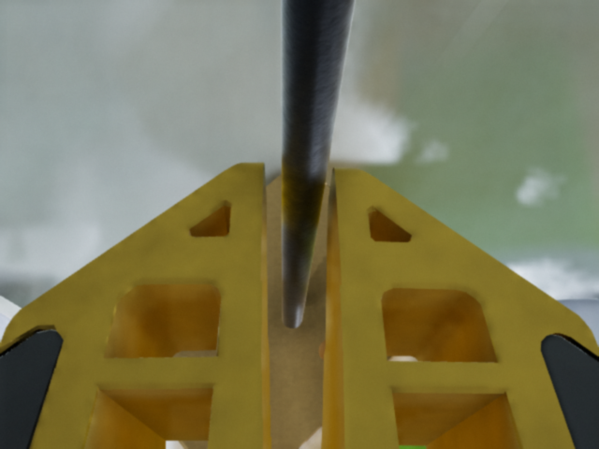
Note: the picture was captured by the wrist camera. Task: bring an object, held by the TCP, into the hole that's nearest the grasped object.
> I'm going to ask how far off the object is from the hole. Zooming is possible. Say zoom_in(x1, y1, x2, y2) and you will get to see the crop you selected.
zoom_in(230, 250, 390, 410)
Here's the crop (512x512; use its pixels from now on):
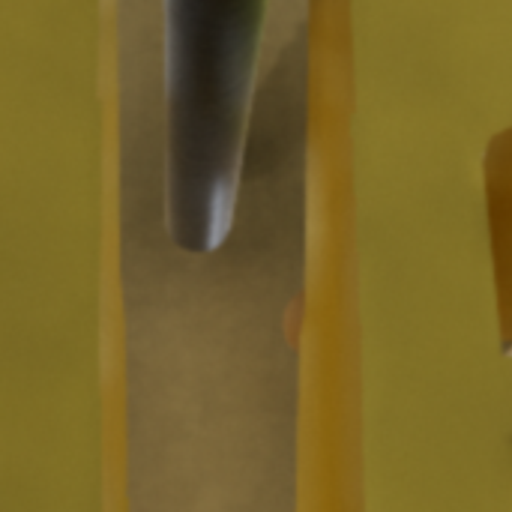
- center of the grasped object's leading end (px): (197, 224)
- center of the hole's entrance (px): (324, 322)
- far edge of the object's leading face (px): (187, 193)
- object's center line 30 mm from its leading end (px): (210, 69)
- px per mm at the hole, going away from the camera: 14.9
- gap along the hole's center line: 2.3 mm
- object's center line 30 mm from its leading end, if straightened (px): (127, 54)
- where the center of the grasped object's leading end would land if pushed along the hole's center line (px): (202, 234)

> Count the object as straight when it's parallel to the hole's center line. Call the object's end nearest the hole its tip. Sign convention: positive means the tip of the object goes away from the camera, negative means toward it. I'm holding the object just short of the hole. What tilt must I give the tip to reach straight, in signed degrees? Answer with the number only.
-4

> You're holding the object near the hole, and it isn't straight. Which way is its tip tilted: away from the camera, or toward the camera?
away

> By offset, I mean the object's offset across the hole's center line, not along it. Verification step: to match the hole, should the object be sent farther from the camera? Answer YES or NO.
NO

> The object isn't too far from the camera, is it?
Yes, it is.

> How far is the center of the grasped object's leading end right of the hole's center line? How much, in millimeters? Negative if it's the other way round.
-5.7

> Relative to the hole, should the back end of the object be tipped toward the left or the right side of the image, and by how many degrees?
Toward the left side, 8 degrees

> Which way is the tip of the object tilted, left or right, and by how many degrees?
Left, 8 degrees
